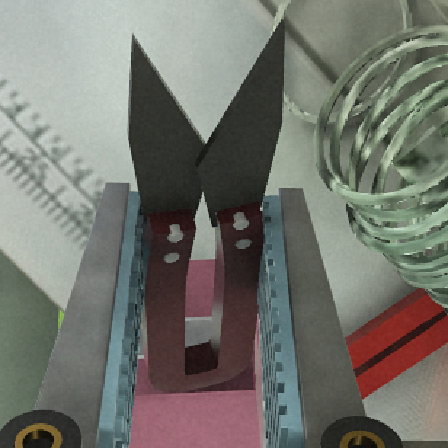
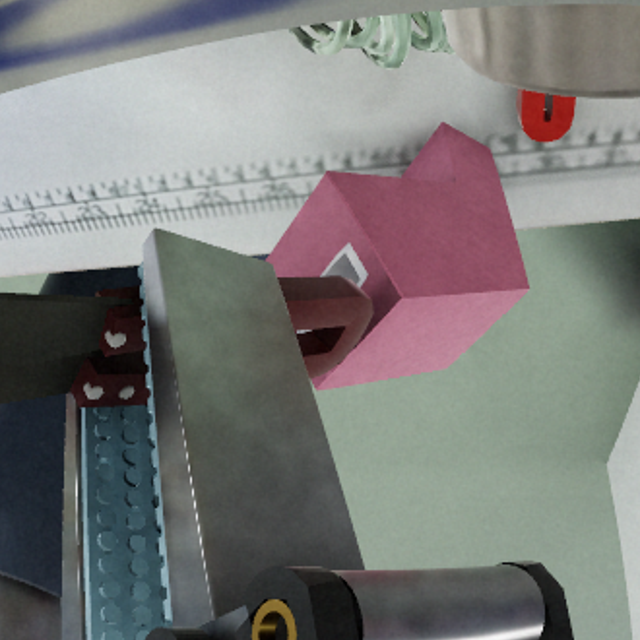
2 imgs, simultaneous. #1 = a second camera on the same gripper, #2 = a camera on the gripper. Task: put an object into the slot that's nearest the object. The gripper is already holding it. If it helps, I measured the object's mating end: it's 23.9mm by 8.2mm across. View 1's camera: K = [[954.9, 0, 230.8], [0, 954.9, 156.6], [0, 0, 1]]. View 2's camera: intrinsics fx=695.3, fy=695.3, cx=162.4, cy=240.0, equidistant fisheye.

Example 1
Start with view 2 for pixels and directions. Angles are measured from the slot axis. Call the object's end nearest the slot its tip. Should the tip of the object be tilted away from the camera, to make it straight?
No
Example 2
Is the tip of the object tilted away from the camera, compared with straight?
Yes
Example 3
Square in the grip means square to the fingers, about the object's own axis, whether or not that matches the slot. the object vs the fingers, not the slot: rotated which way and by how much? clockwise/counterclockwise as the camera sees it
counterclockwise, 14.3°
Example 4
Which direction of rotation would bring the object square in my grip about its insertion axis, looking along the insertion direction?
Clockwise
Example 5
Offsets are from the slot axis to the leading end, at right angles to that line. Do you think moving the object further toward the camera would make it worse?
Yes
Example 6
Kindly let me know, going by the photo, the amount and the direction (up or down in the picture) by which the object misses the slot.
Down, 7.1 mm
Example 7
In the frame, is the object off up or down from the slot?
down
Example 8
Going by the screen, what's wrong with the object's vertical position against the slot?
It's low
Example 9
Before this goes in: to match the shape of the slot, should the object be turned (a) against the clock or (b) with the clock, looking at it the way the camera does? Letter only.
b
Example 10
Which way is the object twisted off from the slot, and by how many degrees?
Counterclockwise, 13.4°
